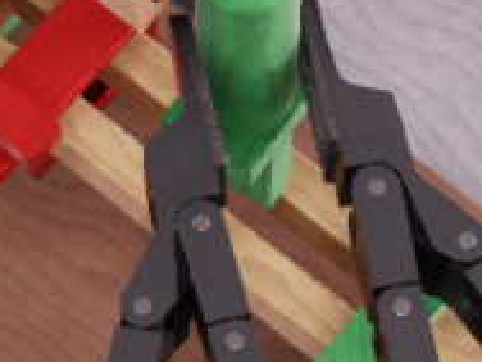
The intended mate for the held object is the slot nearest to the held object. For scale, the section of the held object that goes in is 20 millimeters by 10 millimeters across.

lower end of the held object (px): (245, 174)
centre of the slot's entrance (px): (233, 188)
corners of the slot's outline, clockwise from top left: (109, 63), (391, 282), (361, 317), (79, 96)
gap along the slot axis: 3.3 mm
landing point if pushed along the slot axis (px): (244, 179)
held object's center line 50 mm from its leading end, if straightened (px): (247, 92)
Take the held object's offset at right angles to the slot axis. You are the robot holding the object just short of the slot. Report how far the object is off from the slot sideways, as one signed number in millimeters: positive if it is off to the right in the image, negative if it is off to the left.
+2.6 mm
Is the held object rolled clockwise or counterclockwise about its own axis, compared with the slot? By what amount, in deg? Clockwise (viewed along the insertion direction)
counterclockwise, 6 degrees
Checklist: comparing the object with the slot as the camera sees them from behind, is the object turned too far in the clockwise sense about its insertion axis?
No
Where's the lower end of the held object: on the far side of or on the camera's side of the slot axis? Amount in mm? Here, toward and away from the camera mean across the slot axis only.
far side, 2.3 mm
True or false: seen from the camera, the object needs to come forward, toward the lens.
True
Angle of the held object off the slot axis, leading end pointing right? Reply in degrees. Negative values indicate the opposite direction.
0
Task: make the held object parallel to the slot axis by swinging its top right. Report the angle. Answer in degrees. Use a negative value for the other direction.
0
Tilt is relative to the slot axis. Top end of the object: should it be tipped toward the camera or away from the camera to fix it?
toward
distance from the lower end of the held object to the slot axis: 3.5 mm
